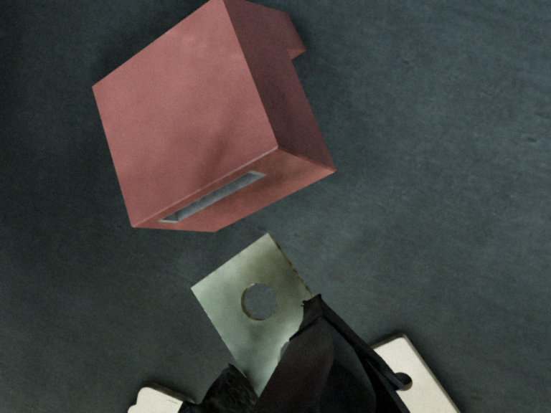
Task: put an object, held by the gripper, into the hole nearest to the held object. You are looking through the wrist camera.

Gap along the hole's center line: 20.5 mm
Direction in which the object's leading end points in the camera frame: [-0.56, -0.80, 0.22]
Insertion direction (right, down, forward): [-0.33, -0.91, 0.25]
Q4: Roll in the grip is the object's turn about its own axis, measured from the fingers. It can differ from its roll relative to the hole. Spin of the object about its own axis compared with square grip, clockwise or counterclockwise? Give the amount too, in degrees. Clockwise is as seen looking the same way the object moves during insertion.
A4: 15° clockwise
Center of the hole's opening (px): (210, 198)
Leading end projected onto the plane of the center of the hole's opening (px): (210, 200)
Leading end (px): (230, 260)
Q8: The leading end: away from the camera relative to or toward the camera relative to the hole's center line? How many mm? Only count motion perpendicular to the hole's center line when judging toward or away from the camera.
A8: 2.3 mm away
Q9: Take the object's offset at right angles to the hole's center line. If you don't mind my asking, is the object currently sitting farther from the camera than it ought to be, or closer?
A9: farther
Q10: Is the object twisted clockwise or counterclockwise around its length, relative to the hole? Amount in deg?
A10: 14° clockwise
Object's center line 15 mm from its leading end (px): (256, 300)
